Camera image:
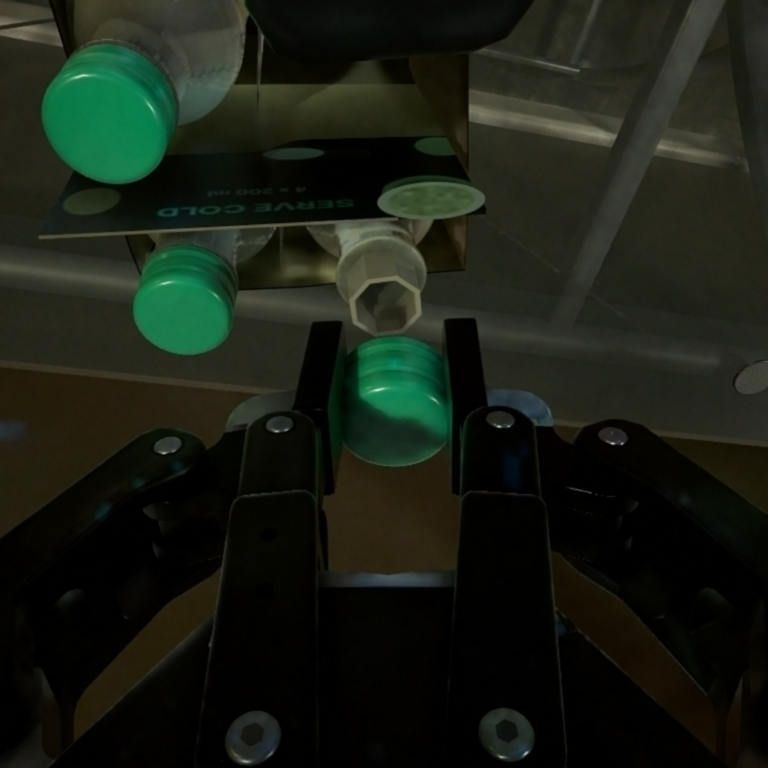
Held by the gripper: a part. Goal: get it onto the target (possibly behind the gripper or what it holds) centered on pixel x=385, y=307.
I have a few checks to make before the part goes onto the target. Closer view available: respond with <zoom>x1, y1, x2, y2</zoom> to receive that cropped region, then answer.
<zoom>260, 230, 530, 500</zoom>
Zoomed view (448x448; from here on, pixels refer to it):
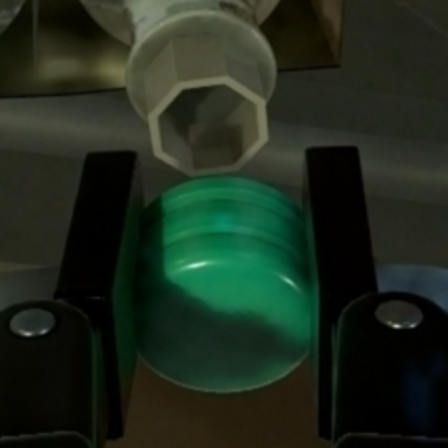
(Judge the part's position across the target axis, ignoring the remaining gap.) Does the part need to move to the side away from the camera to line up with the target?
Yes
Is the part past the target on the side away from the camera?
No
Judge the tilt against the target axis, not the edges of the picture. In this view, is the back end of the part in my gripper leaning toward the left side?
Yes
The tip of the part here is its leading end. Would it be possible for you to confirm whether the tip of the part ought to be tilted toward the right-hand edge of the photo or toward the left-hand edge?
It ought to be tilted toward the left-hand edge.
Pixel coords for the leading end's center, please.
(222, 247)
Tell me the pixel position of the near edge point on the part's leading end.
(211, 174)
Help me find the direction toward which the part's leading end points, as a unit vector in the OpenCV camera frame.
[0.01, -0.66, 0.75]
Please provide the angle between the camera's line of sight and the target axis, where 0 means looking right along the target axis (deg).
35°
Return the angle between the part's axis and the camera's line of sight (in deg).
41°
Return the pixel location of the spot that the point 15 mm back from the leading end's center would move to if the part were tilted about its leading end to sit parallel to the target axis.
(233, 323)
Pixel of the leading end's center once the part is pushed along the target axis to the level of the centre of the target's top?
(202, 113)
